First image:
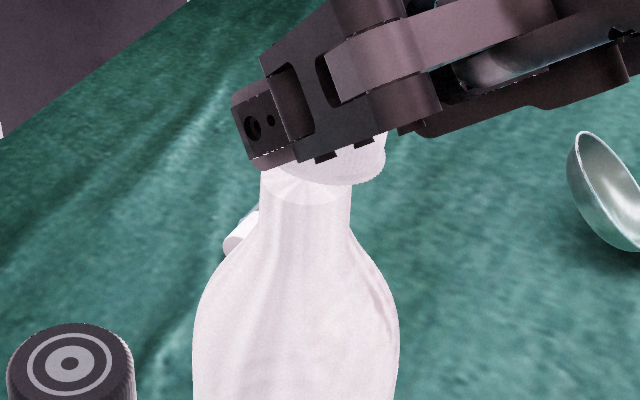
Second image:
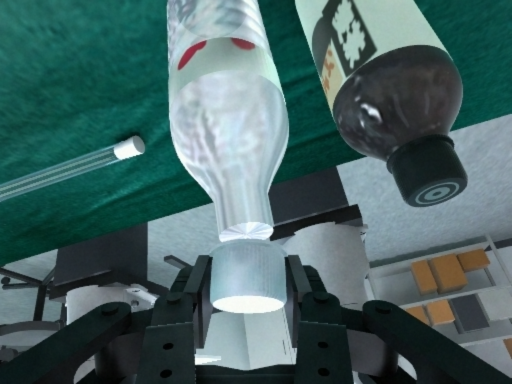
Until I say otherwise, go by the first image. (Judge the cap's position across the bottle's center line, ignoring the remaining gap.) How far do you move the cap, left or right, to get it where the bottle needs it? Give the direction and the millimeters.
4 mm left
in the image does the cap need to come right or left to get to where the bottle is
left
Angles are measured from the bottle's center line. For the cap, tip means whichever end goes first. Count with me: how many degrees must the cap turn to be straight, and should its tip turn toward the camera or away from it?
5 degrees, away from the camera.
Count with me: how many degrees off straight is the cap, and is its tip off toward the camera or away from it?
5 degrees, toward the camera.
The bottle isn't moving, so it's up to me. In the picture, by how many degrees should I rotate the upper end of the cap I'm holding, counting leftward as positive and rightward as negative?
7°
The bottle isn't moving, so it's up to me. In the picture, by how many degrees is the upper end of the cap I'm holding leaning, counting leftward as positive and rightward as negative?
-7°
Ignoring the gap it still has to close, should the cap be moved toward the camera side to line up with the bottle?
No
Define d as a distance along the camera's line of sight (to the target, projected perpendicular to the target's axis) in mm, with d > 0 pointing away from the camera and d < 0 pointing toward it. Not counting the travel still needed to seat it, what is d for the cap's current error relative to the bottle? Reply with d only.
-3
